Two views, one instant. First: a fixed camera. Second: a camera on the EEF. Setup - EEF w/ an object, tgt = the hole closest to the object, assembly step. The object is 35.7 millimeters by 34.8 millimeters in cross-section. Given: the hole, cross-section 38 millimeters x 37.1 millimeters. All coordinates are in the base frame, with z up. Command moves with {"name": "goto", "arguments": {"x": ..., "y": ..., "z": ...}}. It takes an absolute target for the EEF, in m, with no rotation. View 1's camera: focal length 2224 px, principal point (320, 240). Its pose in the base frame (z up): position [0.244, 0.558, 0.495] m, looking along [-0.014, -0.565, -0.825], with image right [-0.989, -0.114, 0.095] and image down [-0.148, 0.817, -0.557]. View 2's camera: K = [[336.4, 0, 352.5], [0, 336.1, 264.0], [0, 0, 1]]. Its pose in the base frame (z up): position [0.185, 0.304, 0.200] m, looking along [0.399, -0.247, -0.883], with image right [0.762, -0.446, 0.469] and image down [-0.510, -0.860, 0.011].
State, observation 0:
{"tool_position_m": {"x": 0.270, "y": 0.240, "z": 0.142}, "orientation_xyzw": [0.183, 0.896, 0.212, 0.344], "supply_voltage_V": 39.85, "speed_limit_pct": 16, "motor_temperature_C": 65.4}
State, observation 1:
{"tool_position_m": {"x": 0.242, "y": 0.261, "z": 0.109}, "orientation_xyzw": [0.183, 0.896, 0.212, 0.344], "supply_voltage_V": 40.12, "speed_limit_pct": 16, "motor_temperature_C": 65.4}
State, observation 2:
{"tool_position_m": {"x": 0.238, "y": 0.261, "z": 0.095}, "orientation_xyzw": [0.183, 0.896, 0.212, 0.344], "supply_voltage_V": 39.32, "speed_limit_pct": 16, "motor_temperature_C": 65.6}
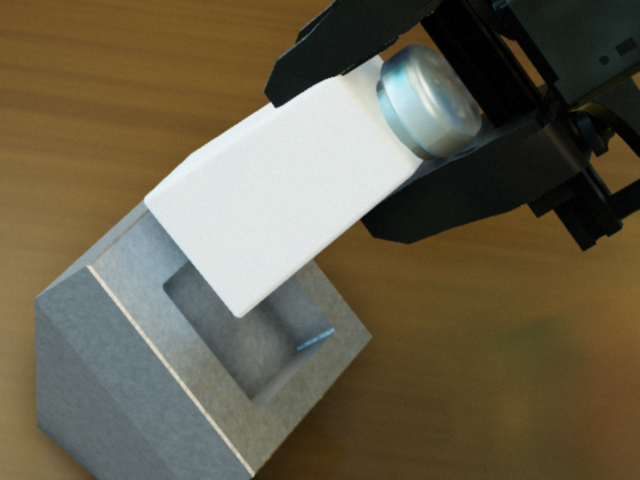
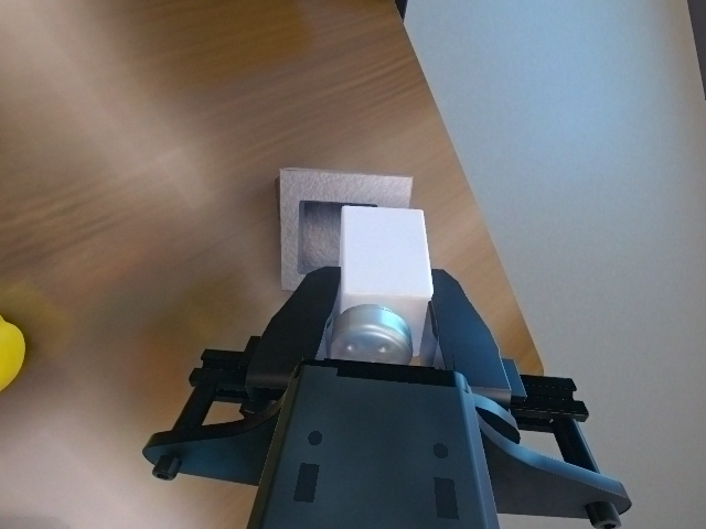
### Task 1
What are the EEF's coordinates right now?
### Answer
{"x": 0.238, "y": 0.261, "z": 0.095}

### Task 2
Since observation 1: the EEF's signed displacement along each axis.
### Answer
{"x": -0.004, "y": 0.000, "z": -0.014}
